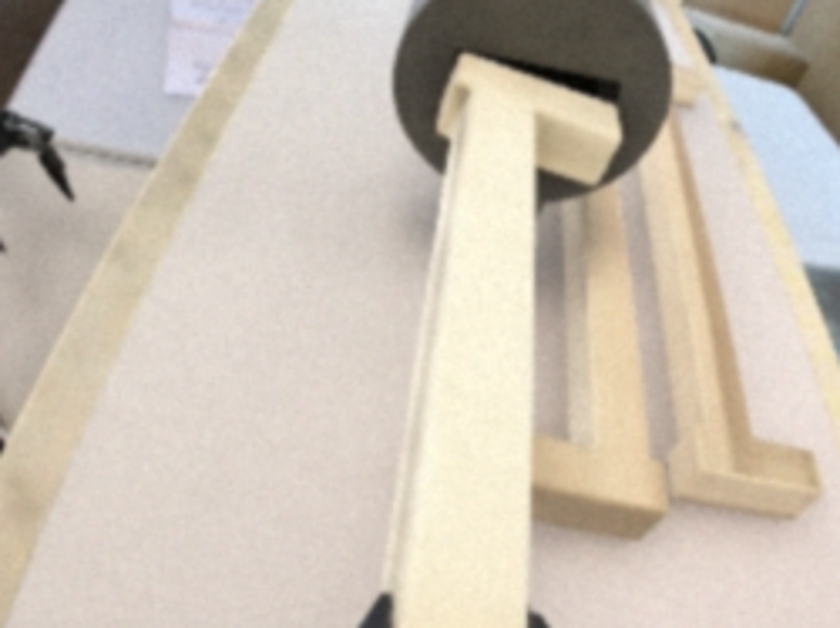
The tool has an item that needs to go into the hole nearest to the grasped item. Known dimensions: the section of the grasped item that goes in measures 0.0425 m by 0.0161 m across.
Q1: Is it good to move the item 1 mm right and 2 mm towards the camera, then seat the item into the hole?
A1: Not yet. Roll the item 8° counterclockwise, as seen from its rear end. Then make that move, and push it straight in.
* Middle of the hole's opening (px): [532, 93]
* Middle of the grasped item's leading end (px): [529, 102]
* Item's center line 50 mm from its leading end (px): [526, 229]
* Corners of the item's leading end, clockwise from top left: [461, 49], [618, 104], [592, 152], [441, 101]
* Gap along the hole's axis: 1 mm
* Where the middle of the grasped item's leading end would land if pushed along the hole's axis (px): [529, 101]
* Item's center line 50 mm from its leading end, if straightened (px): [531, 229]
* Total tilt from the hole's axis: 1°
